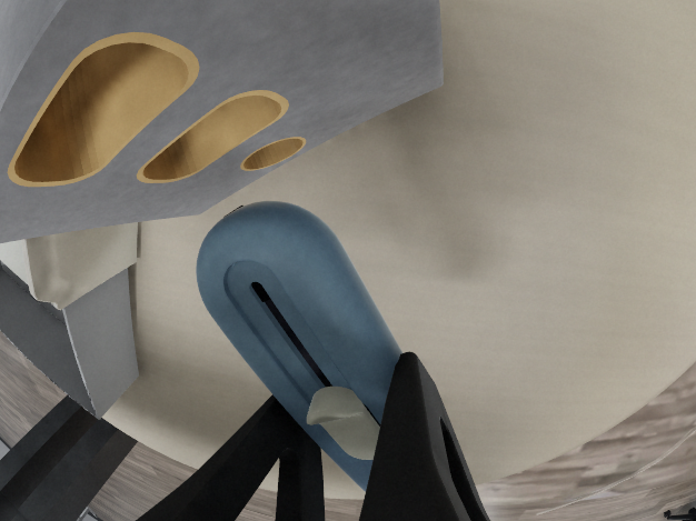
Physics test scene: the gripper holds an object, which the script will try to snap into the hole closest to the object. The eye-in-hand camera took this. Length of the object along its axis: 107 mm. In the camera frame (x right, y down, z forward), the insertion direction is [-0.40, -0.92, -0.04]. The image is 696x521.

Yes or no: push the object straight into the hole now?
No. Tilt the object's back end 9 deg left and 12 deg closer to the camera, pivoting on its leading end. Shift the object 10.3 mm farther from the camera. Then push it straight in.
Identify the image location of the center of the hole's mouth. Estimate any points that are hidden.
(209, 142)
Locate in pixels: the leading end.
(229, 212)
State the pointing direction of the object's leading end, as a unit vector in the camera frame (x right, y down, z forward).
[-0.47, -0.83, -0.28]
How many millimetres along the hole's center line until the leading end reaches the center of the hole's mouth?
19.3 mm
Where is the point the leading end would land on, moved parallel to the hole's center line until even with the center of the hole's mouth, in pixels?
(197, 125)
